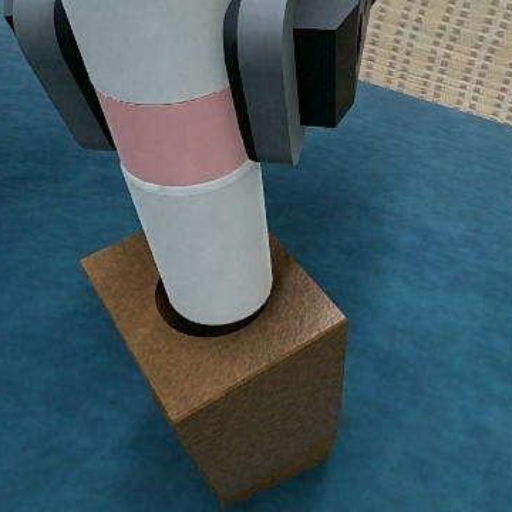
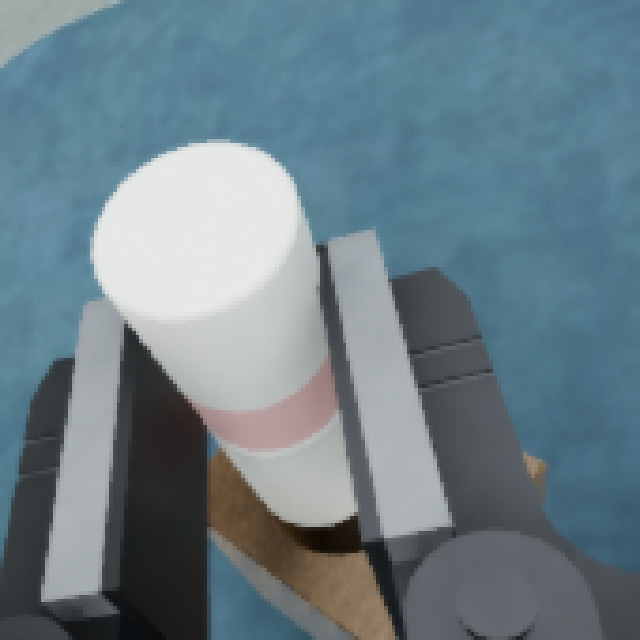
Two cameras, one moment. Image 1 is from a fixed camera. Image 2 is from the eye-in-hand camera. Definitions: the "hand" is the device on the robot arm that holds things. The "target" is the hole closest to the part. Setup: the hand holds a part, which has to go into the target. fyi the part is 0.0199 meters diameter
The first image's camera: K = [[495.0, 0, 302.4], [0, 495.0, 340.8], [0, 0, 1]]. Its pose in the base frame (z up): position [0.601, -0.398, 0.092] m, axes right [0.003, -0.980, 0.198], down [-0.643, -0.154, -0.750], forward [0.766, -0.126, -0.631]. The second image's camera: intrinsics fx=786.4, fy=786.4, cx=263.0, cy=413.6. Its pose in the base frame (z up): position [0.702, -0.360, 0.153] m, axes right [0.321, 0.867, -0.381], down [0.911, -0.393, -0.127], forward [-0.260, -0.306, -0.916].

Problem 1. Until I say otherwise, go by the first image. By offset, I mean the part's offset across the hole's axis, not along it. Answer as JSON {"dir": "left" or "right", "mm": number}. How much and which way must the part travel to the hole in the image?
{"dir": "left", "mm": 1}
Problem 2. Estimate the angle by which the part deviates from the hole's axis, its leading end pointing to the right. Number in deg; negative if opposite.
-2
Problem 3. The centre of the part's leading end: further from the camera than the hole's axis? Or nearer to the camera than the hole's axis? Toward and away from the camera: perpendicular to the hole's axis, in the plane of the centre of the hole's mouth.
Nearer
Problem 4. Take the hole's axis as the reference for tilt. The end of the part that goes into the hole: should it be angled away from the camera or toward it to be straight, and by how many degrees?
Away from the camera, 4°
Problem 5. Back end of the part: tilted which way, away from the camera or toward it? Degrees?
Away from the camera, 4°
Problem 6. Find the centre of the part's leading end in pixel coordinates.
[221, 286]
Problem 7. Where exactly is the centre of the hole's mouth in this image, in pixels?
[213, 288]
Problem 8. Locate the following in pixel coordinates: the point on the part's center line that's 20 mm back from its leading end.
[201, 201]
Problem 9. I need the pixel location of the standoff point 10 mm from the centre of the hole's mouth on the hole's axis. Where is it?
[203, 254]
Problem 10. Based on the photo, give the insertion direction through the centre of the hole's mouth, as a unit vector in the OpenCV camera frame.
[0.03, 0.52, 0.85]
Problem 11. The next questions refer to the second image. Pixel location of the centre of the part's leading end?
[318, 467]
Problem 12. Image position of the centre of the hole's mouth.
[340, 483]
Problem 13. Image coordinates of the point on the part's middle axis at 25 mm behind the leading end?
[281, 396]
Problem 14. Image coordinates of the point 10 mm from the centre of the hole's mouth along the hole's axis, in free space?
[327, 455]
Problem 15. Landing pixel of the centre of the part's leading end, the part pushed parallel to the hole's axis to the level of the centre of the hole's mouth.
[322, 476]
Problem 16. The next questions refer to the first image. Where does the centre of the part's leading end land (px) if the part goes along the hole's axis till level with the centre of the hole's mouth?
[224, 297]
